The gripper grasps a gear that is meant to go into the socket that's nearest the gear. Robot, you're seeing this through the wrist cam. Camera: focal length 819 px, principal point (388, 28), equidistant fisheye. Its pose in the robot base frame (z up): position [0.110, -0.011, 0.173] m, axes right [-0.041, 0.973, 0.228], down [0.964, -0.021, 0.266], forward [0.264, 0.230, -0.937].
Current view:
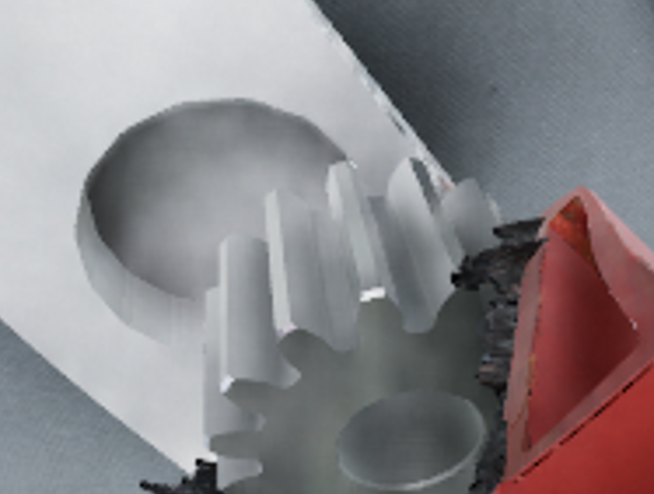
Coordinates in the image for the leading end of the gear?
(373, 300)
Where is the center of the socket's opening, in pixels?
(224, 238)
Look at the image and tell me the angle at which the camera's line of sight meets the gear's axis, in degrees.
39 deg
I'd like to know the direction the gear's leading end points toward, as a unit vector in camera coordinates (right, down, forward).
[-0.17, -0.33, 0.93]
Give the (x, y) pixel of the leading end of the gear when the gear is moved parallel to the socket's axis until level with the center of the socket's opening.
(345, 228)
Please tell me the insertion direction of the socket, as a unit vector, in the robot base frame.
[0.00, 0.00, -1.00]
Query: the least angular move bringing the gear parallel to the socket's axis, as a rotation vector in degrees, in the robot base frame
[-3, -4, 0]
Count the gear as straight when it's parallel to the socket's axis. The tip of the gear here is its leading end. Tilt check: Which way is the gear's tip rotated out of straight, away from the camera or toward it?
The tip is rotated 3° toward the camera.
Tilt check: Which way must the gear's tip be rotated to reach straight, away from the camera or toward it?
The tip must be rotated 3° away from the camera.
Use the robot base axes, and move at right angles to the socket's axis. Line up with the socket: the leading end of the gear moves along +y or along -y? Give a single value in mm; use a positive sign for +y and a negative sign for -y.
-17.9
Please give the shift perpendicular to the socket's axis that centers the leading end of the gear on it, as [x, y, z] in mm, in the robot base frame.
[0.4, -17.9, 0.0]
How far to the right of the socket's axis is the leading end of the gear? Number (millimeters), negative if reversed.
17.7
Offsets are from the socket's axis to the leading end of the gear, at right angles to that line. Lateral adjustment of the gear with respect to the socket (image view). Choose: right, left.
Left
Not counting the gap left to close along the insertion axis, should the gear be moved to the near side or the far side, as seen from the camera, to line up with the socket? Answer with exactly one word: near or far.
near
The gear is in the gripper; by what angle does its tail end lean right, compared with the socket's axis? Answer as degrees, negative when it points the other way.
-4
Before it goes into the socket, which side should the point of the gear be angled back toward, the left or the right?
It should be angled back toward the left.
